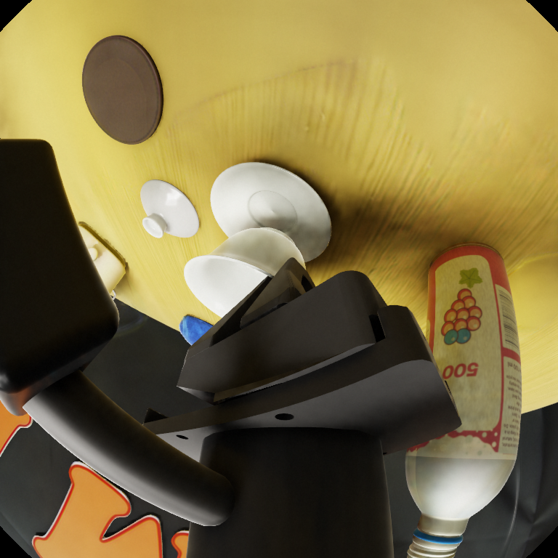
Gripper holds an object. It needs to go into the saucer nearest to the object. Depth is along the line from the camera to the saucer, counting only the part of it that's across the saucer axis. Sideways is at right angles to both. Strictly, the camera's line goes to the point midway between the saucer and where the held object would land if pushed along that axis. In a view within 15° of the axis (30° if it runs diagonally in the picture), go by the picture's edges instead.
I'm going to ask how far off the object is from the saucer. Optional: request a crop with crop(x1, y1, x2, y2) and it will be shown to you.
crop(170, 120, 390, 340)
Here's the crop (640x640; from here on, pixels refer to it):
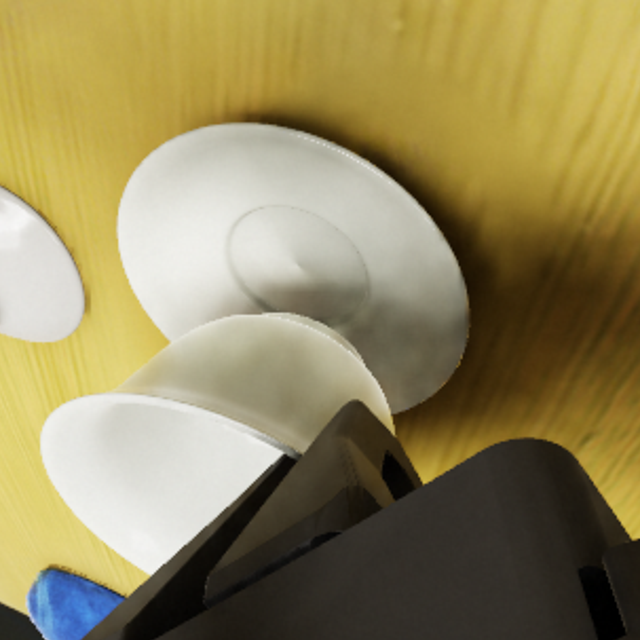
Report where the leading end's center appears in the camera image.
[300, 366]
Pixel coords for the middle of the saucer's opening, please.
[280, 293]
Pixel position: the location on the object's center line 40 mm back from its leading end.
[238, 491]
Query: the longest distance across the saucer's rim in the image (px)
350 px
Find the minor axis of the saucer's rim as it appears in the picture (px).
242 px
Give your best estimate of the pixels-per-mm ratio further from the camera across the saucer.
2.8
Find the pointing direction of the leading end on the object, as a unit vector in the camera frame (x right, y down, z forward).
[0.34, -0.77, 0.54]
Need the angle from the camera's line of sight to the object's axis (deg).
51°
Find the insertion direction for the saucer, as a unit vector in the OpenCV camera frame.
[0.35, -0.77, 0.54]
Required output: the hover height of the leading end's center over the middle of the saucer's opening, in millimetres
5.8 mm
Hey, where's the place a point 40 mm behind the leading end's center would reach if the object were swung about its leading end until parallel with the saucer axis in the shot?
[236, 490]
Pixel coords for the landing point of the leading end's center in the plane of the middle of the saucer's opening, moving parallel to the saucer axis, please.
[308, 350]
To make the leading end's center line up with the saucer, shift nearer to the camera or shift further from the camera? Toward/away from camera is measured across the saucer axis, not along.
Nearer
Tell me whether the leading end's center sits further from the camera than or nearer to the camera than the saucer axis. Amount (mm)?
Further, 13.6 mm
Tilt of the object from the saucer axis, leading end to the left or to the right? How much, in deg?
Left, 1°
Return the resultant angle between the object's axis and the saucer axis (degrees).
1°
